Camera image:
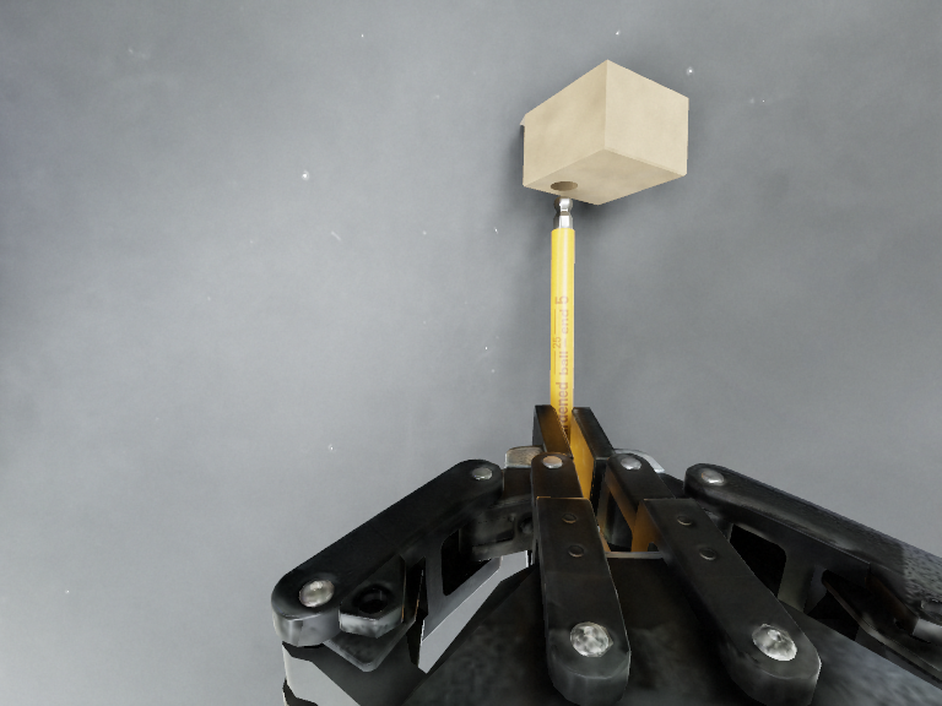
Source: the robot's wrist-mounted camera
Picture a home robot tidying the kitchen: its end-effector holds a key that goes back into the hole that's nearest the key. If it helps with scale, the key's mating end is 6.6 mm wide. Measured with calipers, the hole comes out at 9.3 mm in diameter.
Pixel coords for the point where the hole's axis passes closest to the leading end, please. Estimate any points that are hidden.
[563, 193]
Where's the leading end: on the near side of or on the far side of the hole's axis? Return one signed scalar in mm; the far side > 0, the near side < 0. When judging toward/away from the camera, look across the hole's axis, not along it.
5
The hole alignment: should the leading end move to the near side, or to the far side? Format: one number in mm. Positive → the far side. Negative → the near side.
-5
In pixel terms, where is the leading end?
[563, 198]
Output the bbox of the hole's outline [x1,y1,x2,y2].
[550, 181, 578, 190]
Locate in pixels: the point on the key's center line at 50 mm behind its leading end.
[562, 341]
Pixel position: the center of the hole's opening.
[564, 186]
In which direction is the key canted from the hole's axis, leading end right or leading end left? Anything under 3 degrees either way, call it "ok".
ok
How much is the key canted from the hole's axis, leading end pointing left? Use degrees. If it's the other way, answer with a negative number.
1
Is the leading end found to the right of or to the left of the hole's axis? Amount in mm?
0 mm
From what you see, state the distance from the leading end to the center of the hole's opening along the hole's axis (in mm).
2 mm
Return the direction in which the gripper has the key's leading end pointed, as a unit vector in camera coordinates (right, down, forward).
[0.01, -1.00, 0.02]
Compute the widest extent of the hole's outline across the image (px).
28 px
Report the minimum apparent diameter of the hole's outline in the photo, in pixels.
10 px
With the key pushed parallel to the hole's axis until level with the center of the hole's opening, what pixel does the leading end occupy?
[563, 191]
